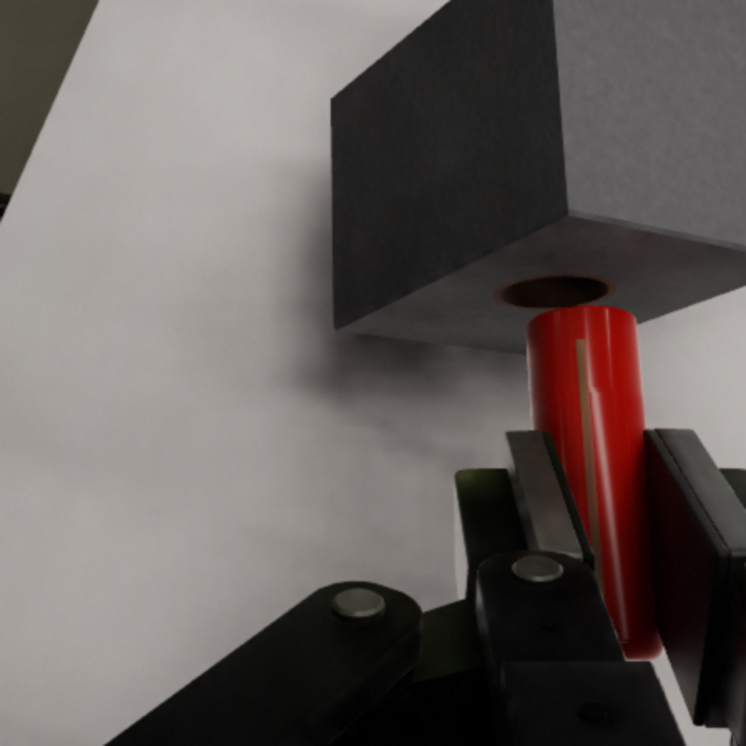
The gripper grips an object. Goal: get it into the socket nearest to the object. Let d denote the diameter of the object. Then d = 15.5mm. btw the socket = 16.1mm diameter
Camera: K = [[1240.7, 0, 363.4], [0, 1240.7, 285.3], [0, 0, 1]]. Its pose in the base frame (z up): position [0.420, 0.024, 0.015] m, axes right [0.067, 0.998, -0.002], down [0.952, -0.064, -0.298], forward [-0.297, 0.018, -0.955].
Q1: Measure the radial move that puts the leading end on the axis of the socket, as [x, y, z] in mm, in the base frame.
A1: [-0.1, -2.1, -8.0]
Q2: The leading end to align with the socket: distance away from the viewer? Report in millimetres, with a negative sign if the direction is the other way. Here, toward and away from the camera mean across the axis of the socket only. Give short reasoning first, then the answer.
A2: Leading end at (580, 323), socket at (553, 292)
Gap along the axis ≈ 7.0 mm
Pushed straight in, it lands at (577, 276)
Its miss has a component of 15.0 px toward the viewer
Scale that way ≈ 2.0 px/mm
Offset = 15.0 / 2.0 = 7.5 mm
So: 7.5
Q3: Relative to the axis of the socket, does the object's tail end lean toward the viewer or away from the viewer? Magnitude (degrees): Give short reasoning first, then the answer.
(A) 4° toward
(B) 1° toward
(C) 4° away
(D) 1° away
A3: If it were straight, the object would be seen about 75° from end-on
It's seen about 71° from end-on
Its tail end leans 75 - 71 = 4° toward the viewer, so its leading end points away from the viewer
So: A
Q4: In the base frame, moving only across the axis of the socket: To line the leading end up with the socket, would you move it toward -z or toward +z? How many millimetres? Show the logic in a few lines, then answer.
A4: Move to the right ≈ -3.5 mm, along [0.05, 0.98, 0.17]
Move away from the viewer ≈ 7.5 mm, along [0.01, 0.17, -0.99]
z: -3.5 × 0.17 + 7.5 × -0.99 = -8.0 mm
So: 8.0 mm -z
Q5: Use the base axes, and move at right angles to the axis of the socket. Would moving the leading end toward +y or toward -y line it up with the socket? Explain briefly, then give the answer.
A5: Move to the right ≈ -3.5 mm, along [0.05, 0.98, 0.17]
Move away from the viewer ≈ 7.5 mm, along [0.01, 0.17, -0.99]
y: -3.5 × 0.98 + 7.5 × 0.17 = -2.2 mm
So: -y
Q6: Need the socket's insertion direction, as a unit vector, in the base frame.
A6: [-1.00, 0.05, 0.00]
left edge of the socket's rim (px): (499, 296)
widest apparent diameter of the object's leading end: 111 px
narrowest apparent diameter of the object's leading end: 36 px
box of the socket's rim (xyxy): [499, 276, 608, 308]
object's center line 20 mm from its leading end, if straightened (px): (591, 464)
